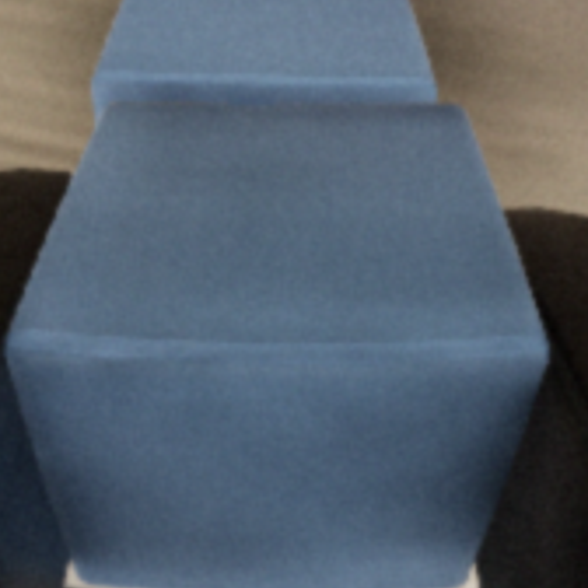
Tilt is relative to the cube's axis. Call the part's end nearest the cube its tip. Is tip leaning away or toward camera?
away

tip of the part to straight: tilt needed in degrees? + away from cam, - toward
-5.3°

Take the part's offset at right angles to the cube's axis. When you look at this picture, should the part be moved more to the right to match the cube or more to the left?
left

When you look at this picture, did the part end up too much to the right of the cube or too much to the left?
right

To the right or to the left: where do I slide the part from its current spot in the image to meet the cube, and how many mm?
To the left, 2.1 mm
